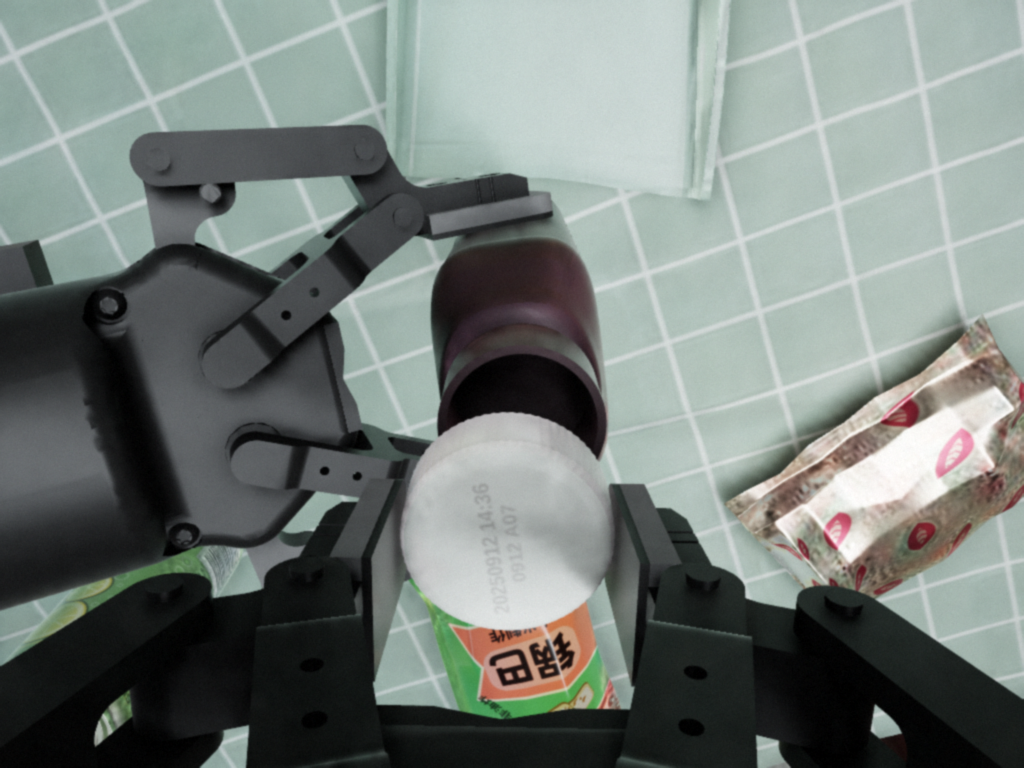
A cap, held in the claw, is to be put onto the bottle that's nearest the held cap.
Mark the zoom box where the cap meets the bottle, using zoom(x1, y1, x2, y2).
zoom(230, 200, 760, 730)
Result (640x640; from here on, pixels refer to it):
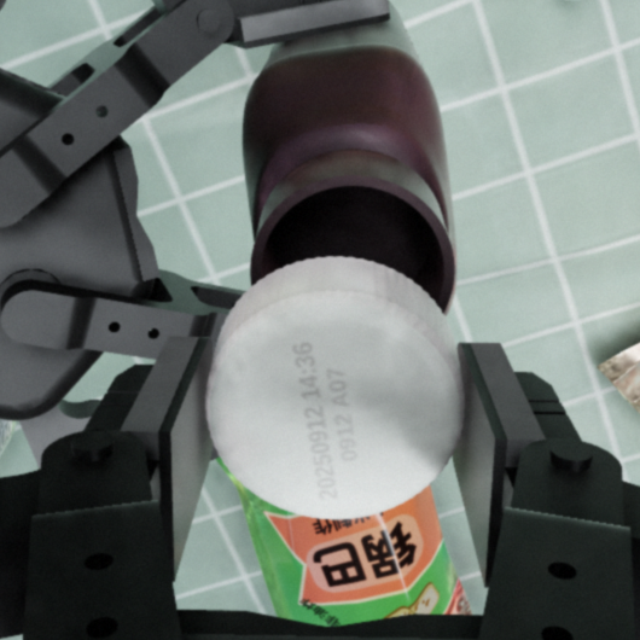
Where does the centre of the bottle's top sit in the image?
[352, 273]
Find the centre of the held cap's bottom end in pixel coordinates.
[336, 366]
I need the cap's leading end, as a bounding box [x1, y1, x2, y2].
[215, 254, 457, 468]
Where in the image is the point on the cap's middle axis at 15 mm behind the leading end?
[334, 414]
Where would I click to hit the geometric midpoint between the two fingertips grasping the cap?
[332, 406]
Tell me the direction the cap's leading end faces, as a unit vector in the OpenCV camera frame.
[0.01, -0.35, 0.94]
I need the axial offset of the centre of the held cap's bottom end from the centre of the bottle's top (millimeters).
3.4 mm
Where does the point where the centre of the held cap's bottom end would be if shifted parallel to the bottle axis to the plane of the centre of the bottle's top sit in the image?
[336, 357]
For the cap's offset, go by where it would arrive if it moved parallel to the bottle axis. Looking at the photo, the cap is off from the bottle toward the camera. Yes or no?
No
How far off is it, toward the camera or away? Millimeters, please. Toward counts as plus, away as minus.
-15.8 mm
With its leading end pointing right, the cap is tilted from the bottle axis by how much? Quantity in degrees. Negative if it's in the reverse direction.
1
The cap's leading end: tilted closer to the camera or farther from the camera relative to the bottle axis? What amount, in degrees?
closer, 2°
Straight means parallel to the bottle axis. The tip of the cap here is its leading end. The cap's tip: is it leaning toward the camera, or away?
toward
